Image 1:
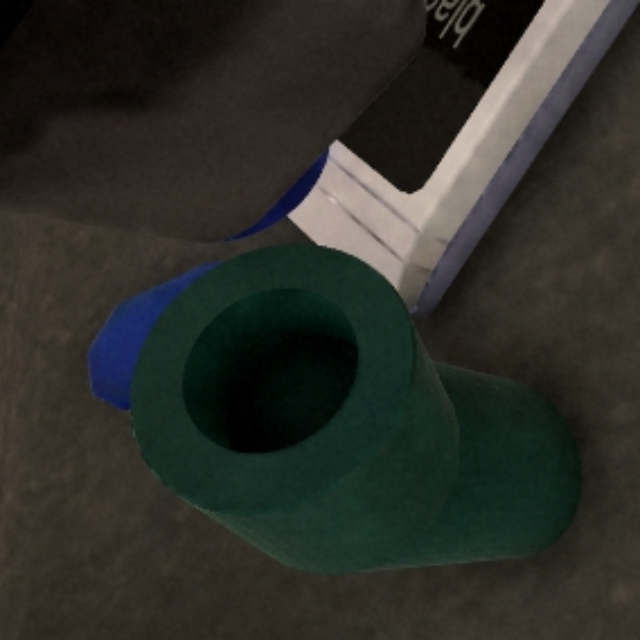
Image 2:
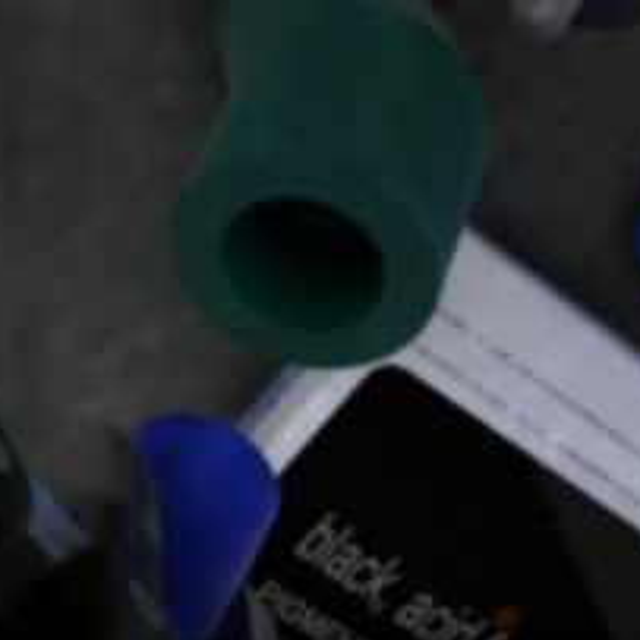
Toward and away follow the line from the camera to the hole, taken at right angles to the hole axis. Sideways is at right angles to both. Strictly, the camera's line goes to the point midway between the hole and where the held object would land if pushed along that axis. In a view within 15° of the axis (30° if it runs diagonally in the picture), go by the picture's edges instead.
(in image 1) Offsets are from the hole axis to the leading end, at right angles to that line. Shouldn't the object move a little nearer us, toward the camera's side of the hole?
Yes

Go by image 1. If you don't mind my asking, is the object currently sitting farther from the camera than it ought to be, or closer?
farther

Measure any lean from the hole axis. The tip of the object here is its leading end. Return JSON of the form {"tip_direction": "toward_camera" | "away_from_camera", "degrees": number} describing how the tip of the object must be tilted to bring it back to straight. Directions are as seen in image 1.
{"tip_direction": "toward_camera", "degrees": 6}

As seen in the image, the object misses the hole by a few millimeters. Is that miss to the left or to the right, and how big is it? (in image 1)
To the right, 8.2 mm
